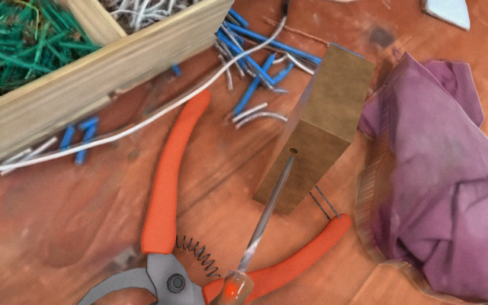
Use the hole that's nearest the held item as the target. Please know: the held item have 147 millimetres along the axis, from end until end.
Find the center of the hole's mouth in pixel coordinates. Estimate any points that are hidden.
(293, 150)
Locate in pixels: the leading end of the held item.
(292, 157)
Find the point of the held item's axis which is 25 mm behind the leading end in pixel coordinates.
(274, 198)
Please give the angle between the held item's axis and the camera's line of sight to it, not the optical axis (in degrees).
65.0
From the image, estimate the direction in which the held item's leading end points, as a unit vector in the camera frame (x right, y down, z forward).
[0.41, -0.82, 0.39]
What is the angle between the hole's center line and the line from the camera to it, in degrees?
53.8
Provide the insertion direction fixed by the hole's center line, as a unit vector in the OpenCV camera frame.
[0.36, -0.76, 0.55]
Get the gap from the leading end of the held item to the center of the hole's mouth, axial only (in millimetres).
6.9
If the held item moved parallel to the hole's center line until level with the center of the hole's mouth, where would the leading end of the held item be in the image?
(295, 147)
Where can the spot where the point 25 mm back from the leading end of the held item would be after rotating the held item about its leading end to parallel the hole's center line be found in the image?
(277, 195)
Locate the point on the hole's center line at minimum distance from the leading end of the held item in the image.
(289, 160)
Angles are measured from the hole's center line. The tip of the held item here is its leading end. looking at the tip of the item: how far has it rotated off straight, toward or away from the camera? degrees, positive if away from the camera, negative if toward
-10.2°
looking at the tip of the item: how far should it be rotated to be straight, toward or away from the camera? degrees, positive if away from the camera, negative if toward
+10.2°
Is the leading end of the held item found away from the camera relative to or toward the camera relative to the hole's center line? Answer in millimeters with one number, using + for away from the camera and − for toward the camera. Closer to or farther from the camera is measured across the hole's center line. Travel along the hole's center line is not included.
-3.4
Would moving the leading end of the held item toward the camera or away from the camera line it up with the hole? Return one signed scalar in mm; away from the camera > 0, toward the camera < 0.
3.4
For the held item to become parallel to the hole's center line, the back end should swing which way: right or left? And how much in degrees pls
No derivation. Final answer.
2.5 degrees right
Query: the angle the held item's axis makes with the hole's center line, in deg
10.5
